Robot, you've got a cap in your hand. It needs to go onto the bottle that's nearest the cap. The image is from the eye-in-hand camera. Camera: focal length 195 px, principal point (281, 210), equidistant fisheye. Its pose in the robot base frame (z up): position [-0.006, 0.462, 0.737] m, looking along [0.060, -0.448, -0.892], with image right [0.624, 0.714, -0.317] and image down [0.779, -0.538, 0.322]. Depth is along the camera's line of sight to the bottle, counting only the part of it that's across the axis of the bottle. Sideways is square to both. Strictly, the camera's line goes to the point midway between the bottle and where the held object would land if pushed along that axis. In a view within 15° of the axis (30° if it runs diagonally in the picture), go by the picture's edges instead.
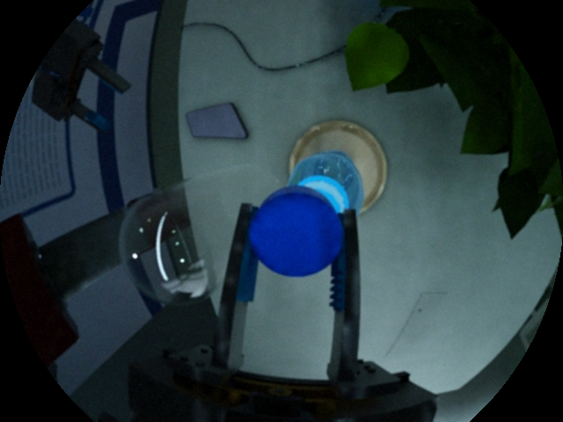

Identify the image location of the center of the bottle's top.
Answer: (314, 214)
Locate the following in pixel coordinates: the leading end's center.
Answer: (297, 223)
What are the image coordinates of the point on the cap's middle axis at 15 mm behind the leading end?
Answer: (296, 235)
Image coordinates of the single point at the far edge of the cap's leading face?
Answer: (281, 253)
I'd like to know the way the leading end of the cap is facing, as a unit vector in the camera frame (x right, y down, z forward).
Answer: [0.10, -0.31, 0.94]
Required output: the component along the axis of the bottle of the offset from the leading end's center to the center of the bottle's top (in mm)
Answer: 20.8 mm
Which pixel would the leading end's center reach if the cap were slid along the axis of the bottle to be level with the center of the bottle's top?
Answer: (305, 210)
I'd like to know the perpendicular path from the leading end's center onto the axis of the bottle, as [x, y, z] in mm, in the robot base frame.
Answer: [5.3, 3.2, 0.0]
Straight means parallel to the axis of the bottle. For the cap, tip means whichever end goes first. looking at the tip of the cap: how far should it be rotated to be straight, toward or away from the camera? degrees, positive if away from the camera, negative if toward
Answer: -7°
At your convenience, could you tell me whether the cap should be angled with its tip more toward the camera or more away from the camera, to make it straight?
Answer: Toward
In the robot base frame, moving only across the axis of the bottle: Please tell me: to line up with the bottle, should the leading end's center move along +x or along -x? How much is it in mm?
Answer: +x, 5.3 mm
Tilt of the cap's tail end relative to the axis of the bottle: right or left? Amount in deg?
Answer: Right, 11°
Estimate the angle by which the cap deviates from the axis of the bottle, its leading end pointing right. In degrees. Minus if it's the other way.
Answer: -11
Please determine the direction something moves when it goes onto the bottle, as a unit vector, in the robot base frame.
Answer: [0.00, 0.00, -1.00]
